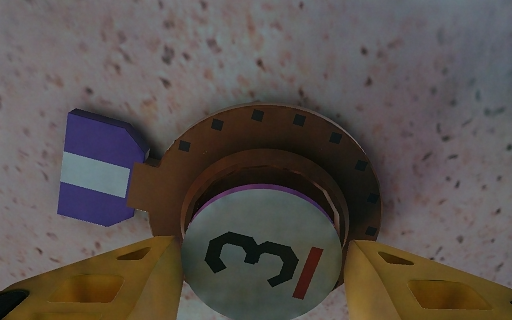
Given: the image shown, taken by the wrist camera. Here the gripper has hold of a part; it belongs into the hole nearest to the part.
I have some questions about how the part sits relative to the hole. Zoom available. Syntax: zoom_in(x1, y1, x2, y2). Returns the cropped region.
zoom_in(150, 10, 460, 320)
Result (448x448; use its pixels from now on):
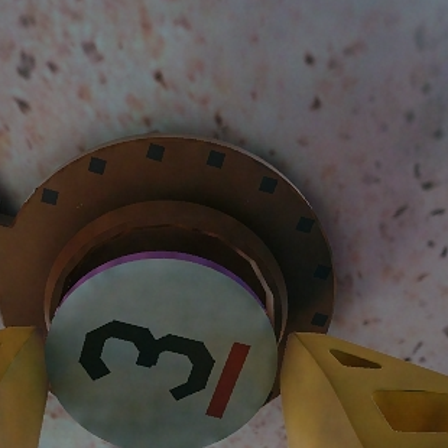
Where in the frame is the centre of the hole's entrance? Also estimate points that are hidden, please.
[165, 323]
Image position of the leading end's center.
[160, 352]
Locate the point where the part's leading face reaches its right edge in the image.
[274, 353]
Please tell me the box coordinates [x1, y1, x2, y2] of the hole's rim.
[59, 227, 271, 407]
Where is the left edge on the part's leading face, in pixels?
[48, 351]
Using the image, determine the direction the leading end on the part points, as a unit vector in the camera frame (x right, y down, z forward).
[0.02, -0.37, 0.93]
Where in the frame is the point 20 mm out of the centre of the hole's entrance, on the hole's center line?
[165, 390]
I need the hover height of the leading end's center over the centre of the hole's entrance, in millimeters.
12.5 mm
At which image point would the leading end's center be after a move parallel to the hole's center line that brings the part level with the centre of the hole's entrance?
[161, 314]
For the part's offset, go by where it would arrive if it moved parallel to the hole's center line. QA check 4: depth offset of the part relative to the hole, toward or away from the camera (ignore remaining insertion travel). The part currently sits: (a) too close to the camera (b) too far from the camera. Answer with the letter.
a
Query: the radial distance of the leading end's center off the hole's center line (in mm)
2.3 mm
